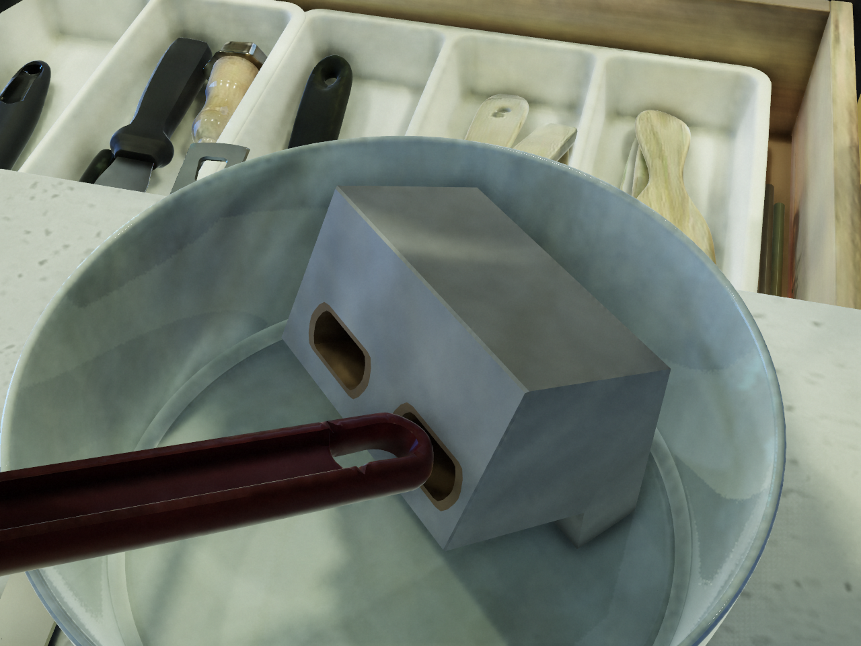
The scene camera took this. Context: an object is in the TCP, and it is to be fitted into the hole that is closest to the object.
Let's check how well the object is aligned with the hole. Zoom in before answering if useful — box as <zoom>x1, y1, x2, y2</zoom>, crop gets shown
<zoom>170, 256, 560, 646</zoom>
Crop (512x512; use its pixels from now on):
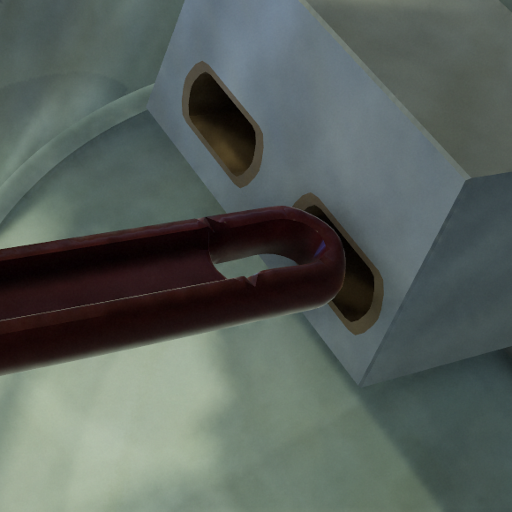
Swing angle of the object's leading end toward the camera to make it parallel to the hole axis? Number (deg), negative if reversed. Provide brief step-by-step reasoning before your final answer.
Leading end at [334, 249]
50 mm back along its center line: [70, 296]
If it were straight, that would be at [74, 298]
The difference has a component of 4.1 px away from the camera
At about 3.35 px/mm, that's 4.1 / 3.35 = 1.2 mm
Its tail end leans asin(1.2 / 50) = 1° that way, so its leading end points toward the camera
Final answer: -1
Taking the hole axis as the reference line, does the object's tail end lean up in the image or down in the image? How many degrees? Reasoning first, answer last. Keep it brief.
Leading end at [334, 249]
50 mm back along its center line: [70, 296]
If it were straight, that would be at [74, 298]
The difference has a component of 2.6 px up in the image
At about 6.85 px/mm, that's 2.6 / 6.85 = 0.4 mm
Its tail end leans asin(0.4 / 50) = 0° that way
Final answer: 0°
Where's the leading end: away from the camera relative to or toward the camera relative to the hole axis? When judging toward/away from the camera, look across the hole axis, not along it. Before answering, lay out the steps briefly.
Leading end at [334, 249], hole at [332, 262]
Gap along the axis ≈ 2.6 mm
Pushed straight in, it lands at [346, 247]
Its miss has a component of 16.3 px toward the camera
Scale that way ≈ 3.7 px/mm
Offset = 16.3 / 3.7 = 4.4 mm
Final answer: toward
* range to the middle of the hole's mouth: 24.7 cm
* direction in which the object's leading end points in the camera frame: [0.77, -0.07, 0.63]
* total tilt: 1°
